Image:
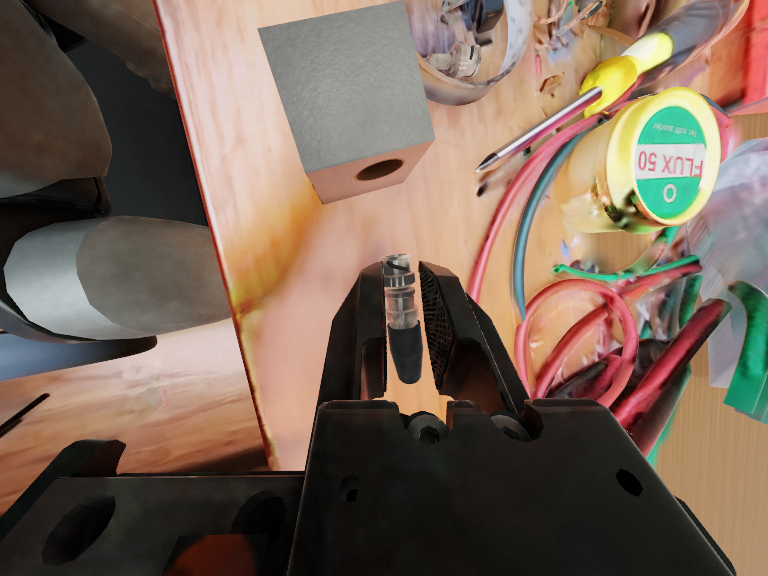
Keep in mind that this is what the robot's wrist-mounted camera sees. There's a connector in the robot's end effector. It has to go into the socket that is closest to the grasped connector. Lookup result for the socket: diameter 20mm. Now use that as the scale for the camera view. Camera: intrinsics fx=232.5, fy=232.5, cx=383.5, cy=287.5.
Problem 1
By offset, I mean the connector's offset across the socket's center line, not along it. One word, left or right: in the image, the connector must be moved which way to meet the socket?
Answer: right
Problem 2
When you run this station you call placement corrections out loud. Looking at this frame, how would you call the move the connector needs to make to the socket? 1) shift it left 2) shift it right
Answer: 2
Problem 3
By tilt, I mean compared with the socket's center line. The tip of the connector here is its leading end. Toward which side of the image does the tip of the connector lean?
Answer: Right
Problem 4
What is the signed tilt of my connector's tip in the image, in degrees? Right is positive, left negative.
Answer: 9°
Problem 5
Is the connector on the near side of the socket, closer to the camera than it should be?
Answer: Yes
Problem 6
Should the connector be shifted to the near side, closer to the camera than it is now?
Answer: No
